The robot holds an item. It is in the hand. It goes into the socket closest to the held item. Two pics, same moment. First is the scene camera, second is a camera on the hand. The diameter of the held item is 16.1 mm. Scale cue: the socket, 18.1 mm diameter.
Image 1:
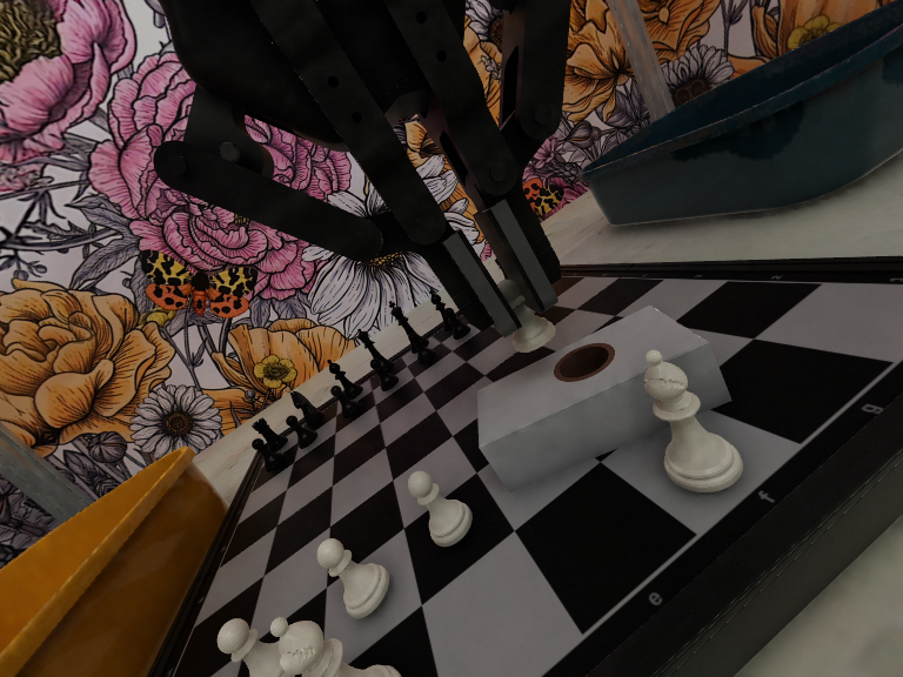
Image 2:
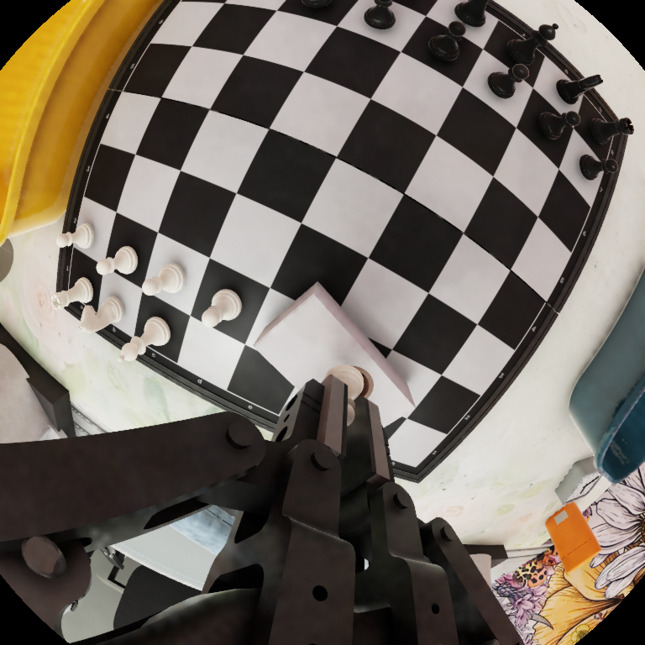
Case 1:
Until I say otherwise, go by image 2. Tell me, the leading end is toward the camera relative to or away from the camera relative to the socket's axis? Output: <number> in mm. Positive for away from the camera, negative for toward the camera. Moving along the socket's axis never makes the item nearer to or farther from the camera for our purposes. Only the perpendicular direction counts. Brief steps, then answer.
Image 2: leading end at [343, 381], socket at [349, 386]
Image 1: leading end at [535, 340], socket at [583, 361]
Let g be the gap along the axis, d the offset away from image 2's camera, and s the offset to the right in image 2
s ≈ -2.6 mm
In image 2 it looks -2.3 mm out along the axis: 0.56 g + 0.83 d + 0.01 s = -2.3
In image 1 it looks 14.1 mm out along the axis: 0.87 g - 0.28 d + 0.41 s = 14.1
Solving: g = 13.6 mm, d = -11.9 mm
Answer: -11.9
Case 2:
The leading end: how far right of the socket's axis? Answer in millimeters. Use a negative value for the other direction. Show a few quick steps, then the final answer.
Leading end at [343, 381], socket at [349, 386]
Gap along the axis ≈ 13.6 mm
Pushed straight in, it lands at [343, 364]
Its miss has a component of 5.7 px left
Scale that way ≈ 2.19 px/mm
Offset = 5.7 / 2.19 = 2.6 mm
Answer: -2.6
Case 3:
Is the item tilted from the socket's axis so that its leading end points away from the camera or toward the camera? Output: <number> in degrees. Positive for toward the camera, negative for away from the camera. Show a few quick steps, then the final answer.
If it were straight, the item would be seen about 33° from end-on
It's seen about 32° from end-on
Its tail end leans 33 - 32 = 1° toward the camera, so its leading end points away from the camera
Answer: -1
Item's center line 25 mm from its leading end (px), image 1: [502, 283]
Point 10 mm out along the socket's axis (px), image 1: [571, 339]
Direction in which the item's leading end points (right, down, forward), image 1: [0.53, 0.79, 0.30]
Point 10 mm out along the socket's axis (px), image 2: [350, 399]
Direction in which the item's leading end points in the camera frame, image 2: [0.08, -0.35, 0.93]
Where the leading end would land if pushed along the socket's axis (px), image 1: [552, 369]
